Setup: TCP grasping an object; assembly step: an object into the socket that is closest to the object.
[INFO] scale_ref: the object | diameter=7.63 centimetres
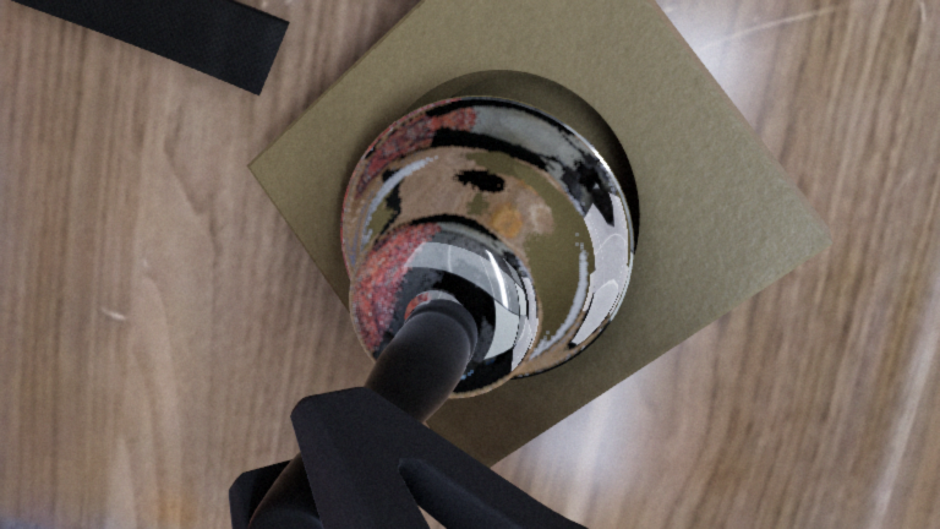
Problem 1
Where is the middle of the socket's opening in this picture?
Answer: (496, 215)
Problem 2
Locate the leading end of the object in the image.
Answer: (483, 243)
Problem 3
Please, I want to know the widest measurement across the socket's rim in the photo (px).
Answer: 286
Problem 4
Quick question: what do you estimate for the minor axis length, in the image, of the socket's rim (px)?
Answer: 269
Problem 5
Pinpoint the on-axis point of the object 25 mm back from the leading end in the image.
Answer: (463, 277)
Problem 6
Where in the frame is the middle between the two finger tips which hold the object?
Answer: (295, 432)
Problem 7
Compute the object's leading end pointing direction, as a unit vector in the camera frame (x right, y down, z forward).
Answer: [0.21, -0.34, 0.92]
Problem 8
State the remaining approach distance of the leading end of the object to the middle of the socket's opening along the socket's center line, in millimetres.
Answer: 16.0 mm
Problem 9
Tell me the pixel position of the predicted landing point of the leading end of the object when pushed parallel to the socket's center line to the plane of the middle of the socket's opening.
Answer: (503, 236)
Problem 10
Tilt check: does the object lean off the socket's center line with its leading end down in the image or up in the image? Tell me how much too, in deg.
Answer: 13 deg up
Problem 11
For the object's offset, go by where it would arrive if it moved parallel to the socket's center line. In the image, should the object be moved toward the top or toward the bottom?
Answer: Top
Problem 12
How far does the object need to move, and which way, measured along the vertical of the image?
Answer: 5.8 mm toward the top
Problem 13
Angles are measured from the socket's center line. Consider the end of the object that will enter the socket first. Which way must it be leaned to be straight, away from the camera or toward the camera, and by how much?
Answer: Toward the camera, 4°
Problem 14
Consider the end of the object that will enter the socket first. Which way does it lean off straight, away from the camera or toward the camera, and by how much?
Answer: Away from the camera, 4°
